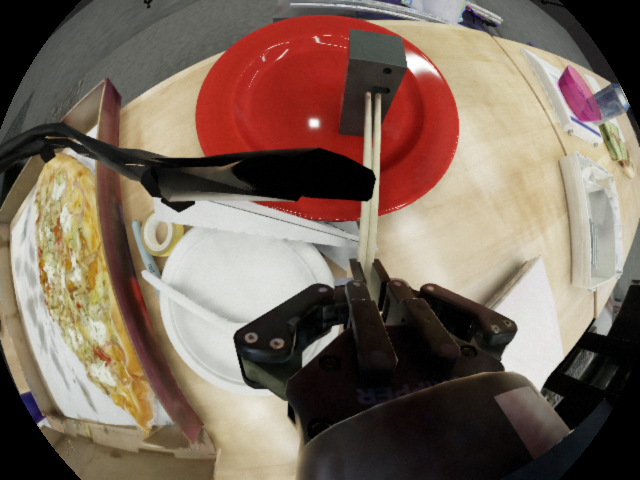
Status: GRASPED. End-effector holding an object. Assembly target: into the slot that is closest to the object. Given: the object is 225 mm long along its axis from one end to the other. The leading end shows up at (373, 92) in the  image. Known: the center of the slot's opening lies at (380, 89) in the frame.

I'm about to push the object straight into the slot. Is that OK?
No. Swing the object's back end 2° to the right and 18° nearer to the camera, pivoting on its leading end. Move the object 5 mm to the right. Then guide it straight in.
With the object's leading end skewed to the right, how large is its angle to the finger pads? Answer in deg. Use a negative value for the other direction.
0
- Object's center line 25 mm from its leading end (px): (372, 127)
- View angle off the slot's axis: 49°
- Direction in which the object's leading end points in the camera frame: [0.04, -0.97, -0.24]
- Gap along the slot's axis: 3 mm
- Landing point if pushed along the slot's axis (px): (372, 89)
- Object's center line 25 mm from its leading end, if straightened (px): (373, 122)
